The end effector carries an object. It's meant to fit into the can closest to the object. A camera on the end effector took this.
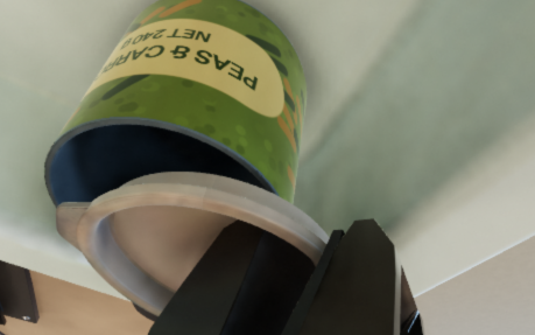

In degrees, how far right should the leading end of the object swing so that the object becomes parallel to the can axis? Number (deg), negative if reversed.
-3

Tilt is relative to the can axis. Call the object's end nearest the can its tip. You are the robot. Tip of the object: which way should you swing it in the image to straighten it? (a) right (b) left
b

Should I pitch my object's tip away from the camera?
Yes.

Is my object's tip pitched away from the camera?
No.

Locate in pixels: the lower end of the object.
[221, 255]

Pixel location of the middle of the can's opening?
[167, 221]

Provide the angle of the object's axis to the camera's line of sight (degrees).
59 degrees

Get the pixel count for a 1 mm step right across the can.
3.9

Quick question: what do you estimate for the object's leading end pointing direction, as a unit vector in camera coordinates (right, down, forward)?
[0.23, -0.82, 0.53]

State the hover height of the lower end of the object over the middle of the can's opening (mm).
7 mm

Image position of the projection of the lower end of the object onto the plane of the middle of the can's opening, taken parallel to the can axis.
[226, 233]

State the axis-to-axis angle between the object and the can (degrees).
4 degrees

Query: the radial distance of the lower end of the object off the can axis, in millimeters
16 mm
